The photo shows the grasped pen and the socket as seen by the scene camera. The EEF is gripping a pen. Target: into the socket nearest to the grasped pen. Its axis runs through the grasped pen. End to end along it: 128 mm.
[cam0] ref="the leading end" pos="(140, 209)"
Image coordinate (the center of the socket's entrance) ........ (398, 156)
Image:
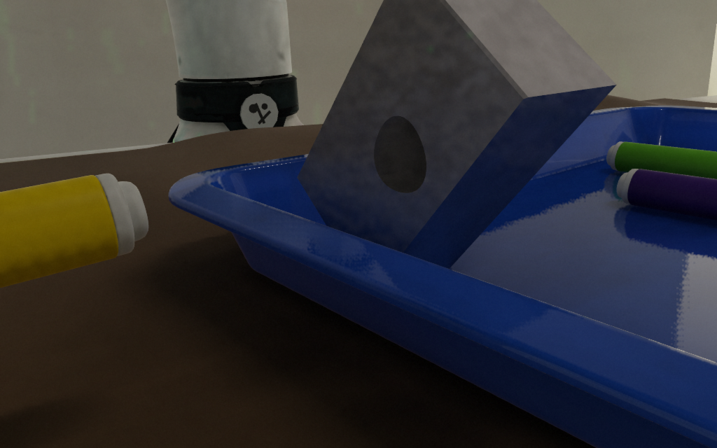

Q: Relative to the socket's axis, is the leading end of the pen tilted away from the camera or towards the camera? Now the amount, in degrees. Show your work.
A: Leading end at (140, 209)
20 mm back along its center line: (23, 236)
If it were straight, that would be at (23, 232)
The difference has a component of 1.4 px away from the camera
At about 0.98 px/mm, that's 1.4 / 0.98 = 1.4 mm
Its rear end leans asin(1.4 / 20) = 4° that way, so its leading end points towards the camera
=> Towards, 4 degrees
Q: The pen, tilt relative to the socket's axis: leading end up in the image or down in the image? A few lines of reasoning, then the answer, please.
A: Leading end at (140, 209)
20 mm back along its center line: (23, 236)
If it were straight, that would be at (23, 232)
The difference has a component of 3.4 px down in the image
At about 5.92 px/mm, that's 3.4 / 5.92 = 0.6 mm
Its rear end leans asin(0.6 / 20) = 2° that way, so its leading end points up in the image
=> Up
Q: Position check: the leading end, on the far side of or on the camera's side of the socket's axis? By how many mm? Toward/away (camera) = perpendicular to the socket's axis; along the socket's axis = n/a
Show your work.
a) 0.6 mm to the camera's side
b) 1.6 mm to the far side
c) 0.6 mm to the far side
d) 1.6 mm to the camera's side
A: Leading end at (140, 209), socket at (398, 156)
Gap along the axis ≈ 67.2 mm
Pushed straight in, it lands at (403, 157)
Its miss has a component of 4.1 px towards the camera
Scale that way ≈ 2.63 px/mm
Offset = 4.1 / 2.63 = 1.6 mm
=> d
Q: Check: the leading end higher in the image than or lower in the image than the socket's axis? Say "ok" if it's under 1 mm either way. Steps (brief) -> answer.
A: Leading end at (140, 209), socket at (398, 156)
Gap along the axis ≈ 67.2 mm
Pushed straight in, it lands at (403, 157)
Its miss has a component of 2.2 px down in the image
Scale that way ≈ 3.96 px/mm
Offset = 2.2 / 3.96 = 0.6 mm
=> ok
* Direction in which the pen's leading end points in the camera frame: [0.81, -0.24, 0.53]
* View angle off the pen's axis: 76 degrees
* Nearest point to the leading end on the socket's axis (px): (137, 207)
